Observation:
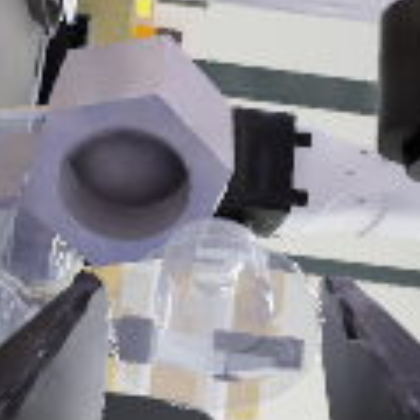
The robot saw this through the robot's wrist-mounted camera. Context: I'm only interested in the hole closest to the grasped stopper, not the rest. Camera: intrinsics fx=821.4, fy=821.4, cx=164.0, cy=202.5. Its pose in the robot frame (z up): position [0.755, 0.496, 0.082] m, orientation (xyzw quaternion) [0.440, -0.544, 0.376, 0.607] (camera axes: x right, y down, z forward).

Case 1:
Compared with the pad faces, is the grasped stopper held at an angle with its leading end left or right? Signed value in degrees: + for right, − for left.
0
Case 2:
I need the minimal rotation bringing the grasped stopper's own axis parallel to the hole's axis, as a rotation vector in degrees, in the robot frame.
[-1, 0, 0]
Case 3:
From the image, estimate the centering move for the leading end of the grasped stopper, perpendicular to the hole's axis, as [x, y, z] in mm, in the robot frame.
[5.7, 1.4, -19.6]
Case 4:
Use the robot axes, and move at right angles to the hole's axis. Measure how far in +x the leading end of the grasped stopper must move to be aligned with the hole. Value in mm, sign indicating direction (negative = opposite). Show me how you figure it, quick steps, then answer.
Move right ≈ -19.3 mm, along [0.05, 0.01, 1.00]
Move away from the camera ≈ -6.8 mm, along [-0.97, -0.24, 0.05]
x: -19.3 × 0.05 + -6.8 × -0.97 = 5.6 mm
Answer: +5.6
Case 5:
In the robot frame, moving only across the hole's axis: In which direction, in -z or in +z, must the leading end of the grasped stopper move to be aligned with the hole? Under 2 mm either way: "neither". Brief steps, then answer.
Move right ≈ -19.3 mm, along [0.05, 0.01, 1.00]
Move away from the camera ≈ -6.8 mm, along [-0.97, -0.24, 0.05]
z: -19.3 × 1.0 + -6.8 × 0.05 = -19.6 mm
Answer: -z
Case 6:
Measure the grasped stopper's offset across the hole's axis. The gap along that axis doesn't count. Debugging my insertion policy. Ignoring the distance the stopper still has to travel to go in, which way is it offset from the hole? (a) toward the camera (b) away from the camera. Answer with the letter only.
b
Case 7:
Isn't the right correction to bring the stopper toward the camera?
Yes
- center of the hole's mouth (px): (123, 186)
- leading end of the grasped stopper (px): (213, 259)
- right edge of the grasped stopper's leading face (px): (264, 263)
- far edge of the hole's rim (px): (121, 240)
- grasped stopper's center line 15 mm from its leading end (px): (214, 309)
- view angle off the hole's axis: 32°
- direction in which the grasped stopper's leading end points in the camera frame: [0.04, -0.55, 0.83]
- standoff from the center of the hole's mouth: 13.3 mm
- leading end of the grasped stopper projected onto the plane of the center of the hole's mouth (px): (213, 221)
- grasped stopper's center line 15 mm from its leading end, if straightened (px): (213, 308)
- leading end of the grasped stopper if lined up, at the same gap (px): (117, 223)
